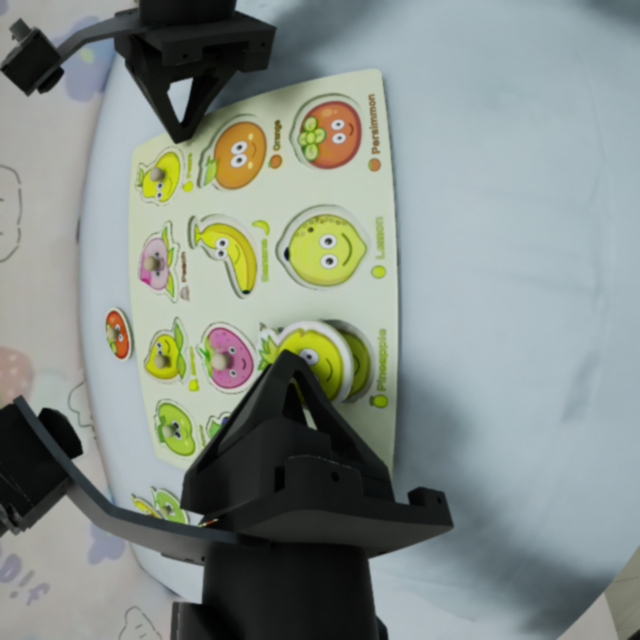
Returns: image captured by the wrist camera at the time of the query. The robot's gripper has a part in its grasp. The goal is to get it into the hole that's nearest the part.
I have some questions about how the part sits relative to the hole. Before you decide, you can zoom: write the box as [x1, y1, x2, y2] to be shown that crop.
[210, 270, 440, 500]
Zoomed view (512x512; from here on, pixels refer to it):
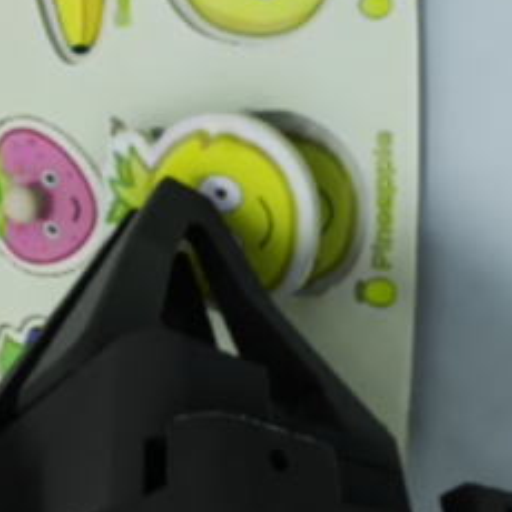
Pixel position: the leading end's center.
[203, 212]
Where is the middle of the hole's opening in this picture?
[248, 208]
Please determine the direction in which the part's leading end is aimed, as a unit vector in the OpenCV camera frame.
[0.49, -0.10, 0.87]
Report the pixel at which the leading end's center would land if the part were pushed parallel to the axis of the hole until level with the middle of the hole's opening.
[222, 200]
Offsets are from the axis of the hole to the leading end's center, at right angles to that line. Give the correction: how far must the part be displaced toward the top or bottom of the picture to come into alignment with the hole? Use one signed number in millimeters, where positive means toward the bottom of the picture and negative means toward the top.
+1.5 mm
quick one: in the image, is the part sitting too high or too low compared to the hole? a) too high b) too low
a
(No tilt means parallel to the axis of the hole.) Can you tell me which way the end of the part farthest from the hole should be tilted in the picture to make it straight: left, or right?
Right
